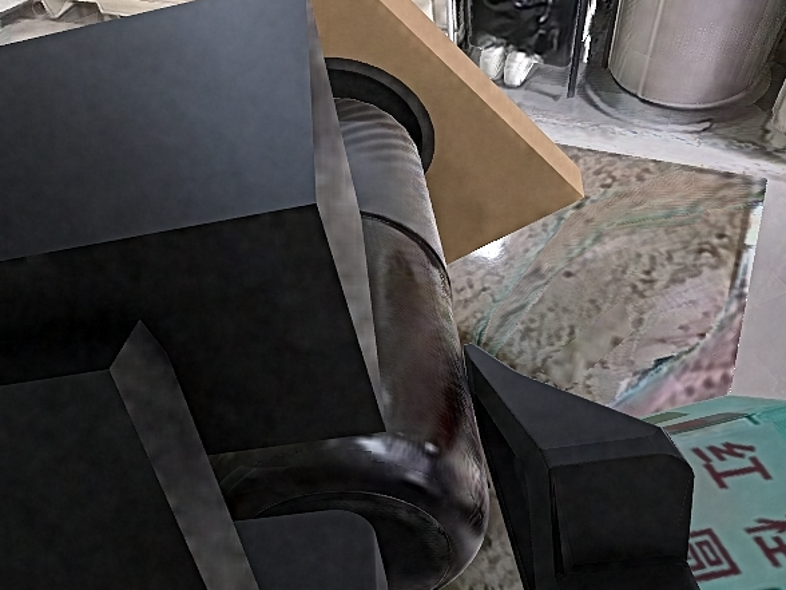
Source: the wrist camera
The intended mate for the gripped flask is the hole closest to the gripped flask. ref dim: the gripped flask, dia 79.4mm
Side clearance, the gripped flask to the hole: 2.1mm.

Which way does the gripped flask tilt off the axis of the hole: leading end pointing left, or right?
Left
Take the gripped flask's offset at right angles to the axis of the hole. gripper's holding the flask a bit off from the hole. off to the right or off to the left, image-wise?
to the right
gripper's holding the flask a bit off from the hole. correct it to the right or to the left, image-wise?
to the left
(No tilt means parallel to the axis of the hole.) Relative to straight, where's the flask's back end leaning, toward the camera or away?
It's leaning toward the camera.
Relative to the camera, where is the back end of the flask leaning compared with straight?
Toward the camera
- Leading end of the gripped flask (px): (335, 181)
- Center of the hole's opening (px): (336, 142)
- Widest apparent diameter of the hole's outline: 171 px
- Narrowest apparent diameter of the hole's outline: 130 px
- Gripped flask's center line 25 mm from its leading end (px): (336, 208)
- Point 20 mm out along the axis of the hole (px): (331, 171)
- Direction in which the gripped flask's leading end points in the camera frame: [0.01, -0.58, 0.82]
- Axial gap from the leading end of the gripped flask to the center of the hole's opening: 2.8 cm
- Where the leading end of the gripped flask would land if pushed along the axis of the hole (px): (343, 141)
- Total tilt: 20°
